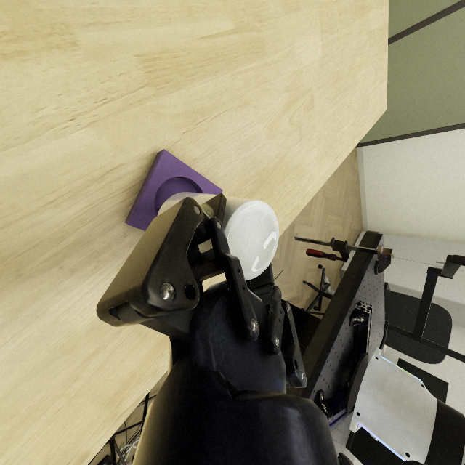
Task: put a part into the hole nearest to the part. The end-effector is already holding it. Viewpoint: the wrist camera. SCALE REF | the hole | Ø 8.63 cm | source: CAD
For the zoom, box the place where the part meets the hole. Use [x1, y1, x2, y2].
[110, 130, 290, 310]
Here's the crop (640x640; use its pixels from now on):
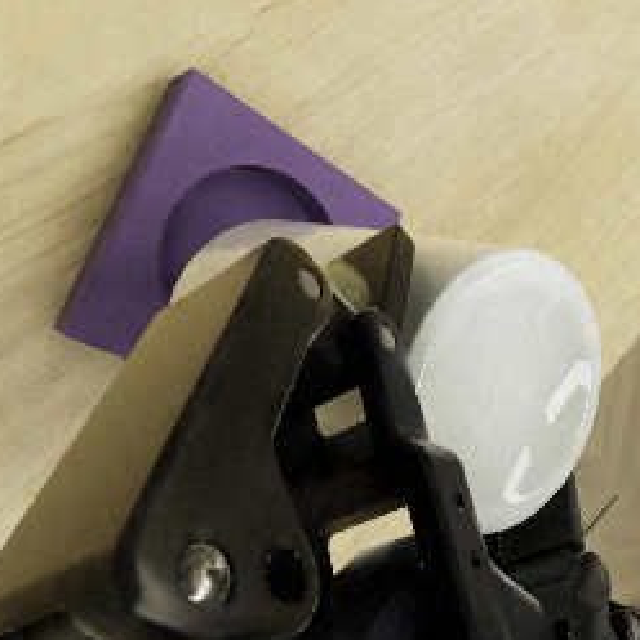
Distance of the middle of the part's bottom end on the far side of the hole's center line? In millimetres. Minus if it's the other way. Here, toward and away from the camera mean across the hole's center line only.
-8.3
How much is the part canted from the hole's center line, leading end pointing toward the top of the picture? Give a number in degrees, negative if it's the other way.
0
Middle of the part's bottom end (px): (277, 330)
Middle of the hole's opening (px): (257, 264)
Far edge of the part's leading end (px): (366, 344)
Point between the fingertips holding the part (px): (462, 341)
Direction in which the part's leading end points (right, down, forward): [-0.64, -0.16, 0.75]
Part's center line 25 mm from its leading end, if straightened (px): (307, 339)
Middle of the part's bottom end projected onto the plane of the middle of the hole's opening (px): (230, 317)
